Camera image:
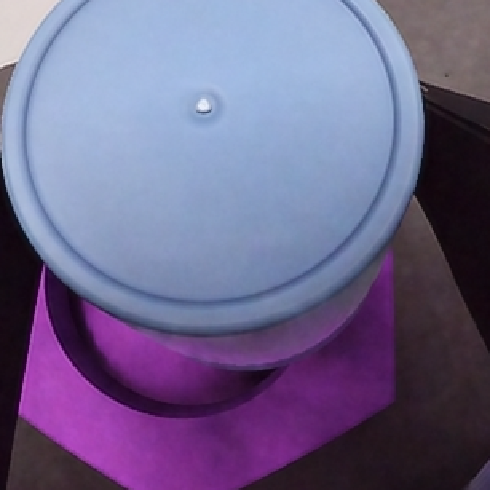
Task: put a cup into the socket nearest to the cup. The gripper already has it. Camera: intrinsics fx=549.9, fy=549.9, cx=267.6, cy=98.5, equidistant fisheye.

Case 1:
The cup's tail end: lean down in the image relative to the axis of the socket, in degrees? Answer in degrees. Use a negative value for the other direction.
-2.7

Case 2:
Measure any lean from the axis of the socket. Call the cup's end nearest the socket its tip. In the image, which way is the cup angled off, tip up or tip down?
Tip down

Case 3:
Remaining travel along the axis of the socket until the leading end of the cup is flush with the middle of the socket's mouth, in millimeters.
Unclear from nearly end-on: roughly 0 to 16 mm. A side view would help.

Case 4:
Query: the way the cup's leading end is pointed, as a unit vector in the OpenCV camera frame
[0.01, 0.39, 0.92]

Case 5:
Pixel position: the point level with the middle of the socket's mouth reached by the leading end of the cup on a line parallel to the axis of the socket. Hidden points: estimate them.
(245, 237)

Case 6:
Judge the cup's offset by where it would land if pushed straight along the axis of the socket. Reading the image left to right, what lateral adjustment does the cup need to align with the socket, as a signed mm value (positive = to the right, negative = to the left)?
-22.5 mm

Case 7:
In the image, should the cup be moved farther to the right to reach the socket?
No

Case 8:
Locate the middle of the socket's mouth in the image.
(174, 282)

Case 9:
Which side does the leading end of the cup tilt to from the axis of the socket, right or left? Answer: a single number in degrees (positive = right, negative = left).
+1.1

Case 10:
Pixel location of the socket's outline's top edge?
(179, 147)

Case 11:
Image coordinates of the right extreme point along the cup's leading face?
(379, 234)

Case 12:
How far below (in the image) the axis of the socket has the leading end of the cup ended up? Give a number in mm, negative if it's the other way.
-15.1

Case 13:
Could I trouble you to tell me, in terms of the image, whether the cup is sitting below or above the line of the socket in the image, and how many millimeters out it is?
Above, 15.1 mm

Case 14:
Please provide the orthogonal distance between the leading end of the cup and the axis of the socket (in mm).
27.1
